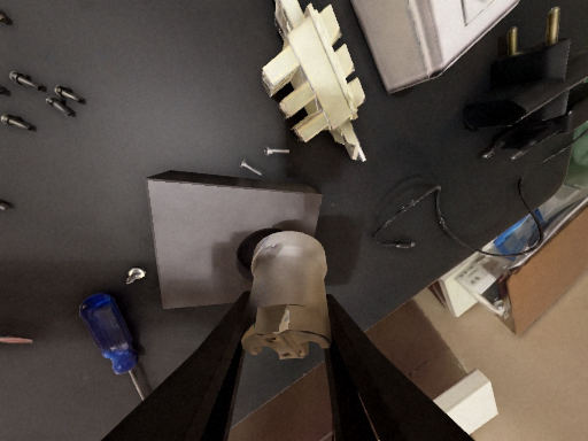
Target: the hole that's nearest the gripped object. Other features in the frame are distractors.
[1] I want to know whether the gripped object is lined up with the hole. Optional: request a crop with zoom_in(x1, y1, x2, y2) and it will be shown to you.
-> zoom_in(200, 170, 410, 380)
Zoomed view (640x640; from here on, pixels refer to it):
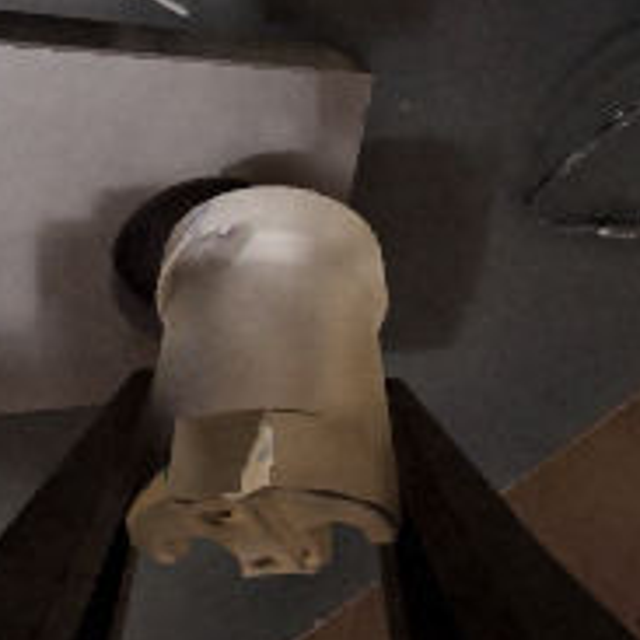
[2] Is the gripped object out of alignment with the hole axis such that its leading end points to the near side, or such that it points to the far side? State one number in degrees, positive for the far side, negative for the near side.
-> -13
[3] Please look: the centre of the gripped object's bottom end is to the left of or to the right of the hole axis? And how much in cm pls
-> Right, 1.19 cm
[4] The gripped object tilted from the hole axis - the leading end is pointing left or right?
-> Right
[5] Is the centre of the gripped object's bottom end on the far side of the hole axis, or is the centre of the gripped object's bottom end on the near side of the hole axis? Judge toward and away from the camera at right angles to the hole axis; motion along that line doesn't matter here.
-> Near side
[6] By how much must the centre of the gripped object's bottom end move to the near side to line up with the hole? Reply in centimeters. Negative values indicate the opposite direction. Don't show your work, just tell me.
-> -0.45
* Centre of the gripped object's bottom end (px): (273, 263)
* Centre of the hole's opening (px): (210, 267)
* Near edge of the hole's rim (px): (179, 182)
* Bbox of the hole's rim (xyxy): [108, 176, 303, 346]
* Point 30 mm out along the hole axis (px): (235, 369)
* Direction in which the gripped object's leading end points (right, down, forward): [0.00, -0.62, 0.78]
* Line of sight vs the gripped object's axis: 50°
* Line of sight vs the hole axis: 34°
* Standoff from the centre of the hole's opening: 1.28 cm
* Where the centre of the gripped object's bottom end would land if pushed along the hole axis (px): (258, 230)
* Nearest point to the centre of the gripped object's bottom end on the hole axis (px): (219, 304)
